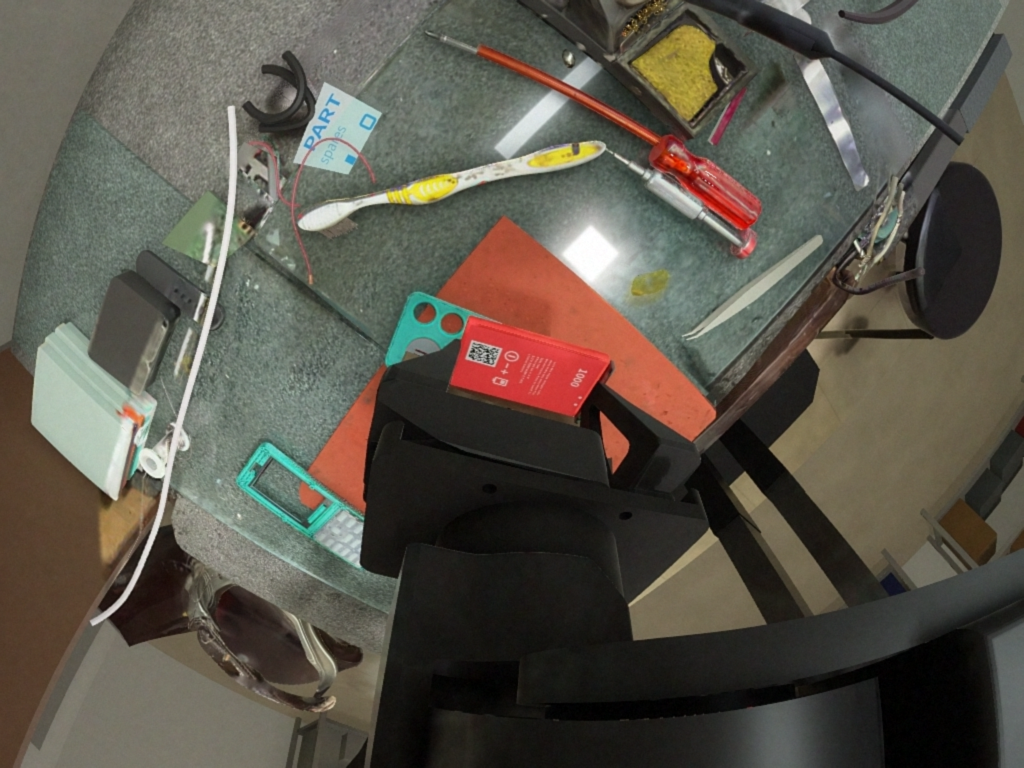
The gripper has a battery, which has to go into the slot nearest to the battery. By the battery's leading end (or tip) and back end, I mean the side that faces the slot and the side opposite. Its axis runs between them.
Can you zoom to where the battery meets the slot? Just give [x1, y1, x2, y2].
[350, 200, 660, 510]
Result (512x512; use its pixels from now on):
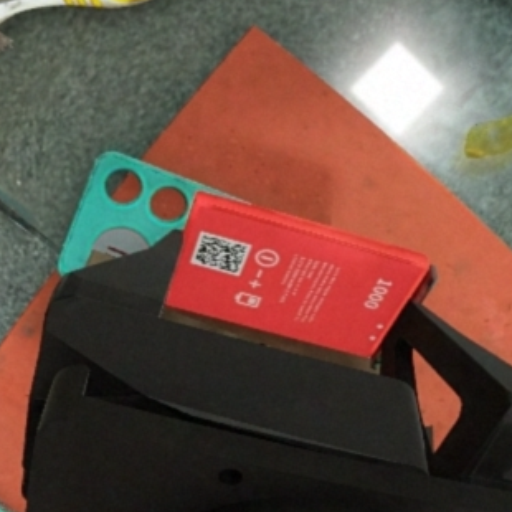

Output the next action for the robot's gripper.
Swing the battery's back end 4 degrees right and 9 degrees to the far side, pivoting on its leading end. Shift the battery 6.5 mm left and 8.2 mm to the near side. Then push it straight in.

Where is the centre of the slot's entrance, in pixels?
(239, 343)

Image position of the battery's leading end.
(272, 330)

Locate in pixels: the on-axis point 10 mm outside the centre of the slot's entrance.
(252, 320)

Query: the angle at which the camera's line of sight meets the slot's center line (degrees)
51 degrees

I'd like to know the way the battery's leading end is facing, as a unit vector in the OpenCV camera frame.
[-0.30, 0.65, 0.70]

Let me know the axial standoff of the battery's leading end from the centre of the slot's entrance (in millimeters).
4.4 mm

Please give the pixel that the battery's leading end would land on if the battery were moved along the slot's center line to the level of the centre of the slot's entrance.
(266, 340)

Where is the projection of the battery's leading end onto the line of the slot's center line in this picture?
(245, 333)
